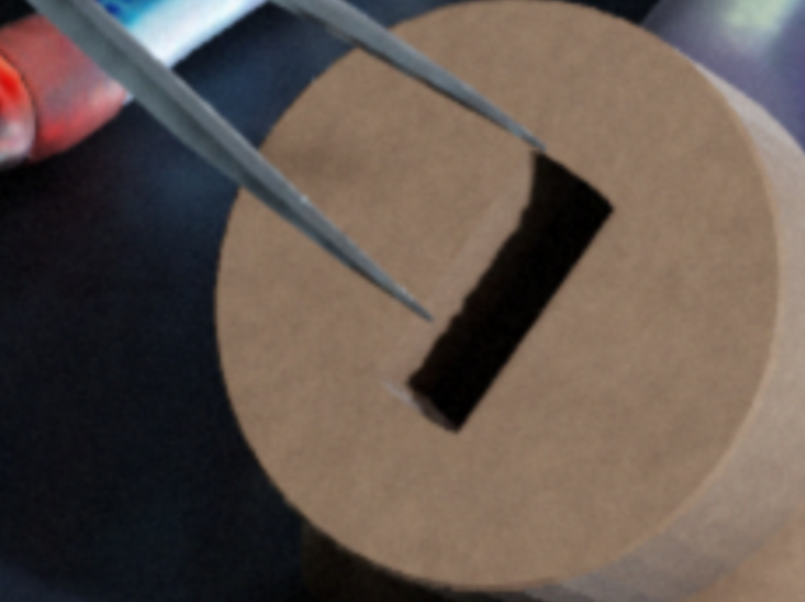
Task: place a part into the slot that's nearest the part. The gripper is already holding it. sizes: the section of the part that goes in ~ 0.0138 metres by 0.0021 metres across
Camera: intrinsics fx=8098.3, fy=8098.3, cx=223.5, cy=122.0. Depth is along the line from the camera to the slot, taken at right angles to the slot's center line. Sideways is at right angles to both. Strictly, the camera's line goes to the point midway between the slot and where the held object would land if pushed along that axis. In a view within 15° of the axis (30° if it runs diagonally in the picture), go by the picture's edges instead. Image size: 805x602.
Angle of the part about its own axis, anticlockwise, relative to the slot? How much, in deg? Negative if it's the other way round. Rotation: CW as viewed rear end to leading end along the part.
3

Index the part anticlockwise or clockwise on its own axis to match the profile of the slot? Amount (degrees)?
3 degrees clockwise

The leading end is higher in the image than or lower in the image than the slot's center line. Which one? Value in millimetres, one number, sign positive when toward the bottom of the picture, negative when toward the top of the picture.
-3.1

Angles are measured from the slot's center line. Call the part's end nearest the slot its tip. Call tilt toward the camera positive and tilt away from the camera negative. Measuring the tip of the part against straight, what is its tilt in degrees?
+3°

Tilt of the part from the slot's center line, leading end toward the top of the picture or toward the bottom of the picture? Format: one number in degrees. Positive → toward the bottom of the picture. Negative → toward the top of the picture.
3

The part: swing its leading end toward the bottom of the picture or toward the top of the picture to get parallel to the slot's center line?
Up
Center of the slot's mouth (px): (494, 291)
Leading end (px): (487, 233)
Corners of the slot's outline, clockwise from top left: (534, 144), (617, 204), (453, 438), (371, 377)
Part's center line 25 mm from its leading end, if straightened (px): (364, 167)
